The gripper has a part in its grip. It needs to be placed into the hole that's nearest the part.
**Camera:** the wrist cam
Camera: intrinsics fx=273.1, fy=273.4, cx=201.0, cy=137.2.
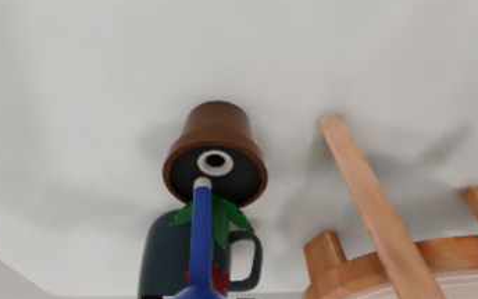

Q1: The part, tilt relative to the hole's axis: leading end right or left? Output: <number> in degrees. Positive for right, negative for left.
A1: -4
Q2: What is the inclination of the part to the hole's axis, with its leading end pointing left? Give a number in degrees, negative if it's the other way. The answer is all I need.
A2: 4
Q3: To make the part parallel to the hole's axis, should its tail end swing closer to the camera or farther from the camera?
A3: closer
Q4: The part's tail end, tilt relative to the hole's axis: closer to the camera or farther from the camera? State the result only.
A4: farther
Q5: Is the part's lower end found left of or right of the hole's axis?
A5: left
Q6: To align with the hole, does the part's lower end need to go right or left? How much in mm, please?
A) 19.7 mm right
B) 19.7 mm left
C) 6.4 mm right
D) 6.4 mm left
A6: C
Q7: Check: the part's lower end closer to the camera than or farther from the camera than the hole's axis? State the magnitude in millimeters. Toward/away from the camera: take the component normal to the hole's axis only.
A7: 0.8 mm farther
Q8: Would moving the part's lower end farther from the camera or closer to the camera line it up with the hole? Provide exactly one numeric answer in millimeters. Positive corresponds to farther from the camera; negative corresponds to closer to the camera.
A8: -0.8
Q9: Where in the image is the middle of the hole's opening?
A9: (215, 163)
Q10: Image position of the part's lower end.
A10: (202, 181)
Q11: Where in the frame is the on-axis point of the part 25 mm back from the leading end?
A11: (201, 220)
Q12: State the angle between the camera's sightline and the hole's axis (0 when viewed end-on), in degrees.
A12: 45
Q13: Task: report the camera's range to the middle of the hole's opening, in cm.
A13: 17.1 cm
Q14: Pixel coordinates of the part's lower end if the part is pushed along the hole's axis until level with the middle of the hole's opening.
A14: (204, 163)
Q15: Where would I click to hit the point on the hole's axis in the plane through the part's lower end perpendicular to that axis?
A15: (213, 181)
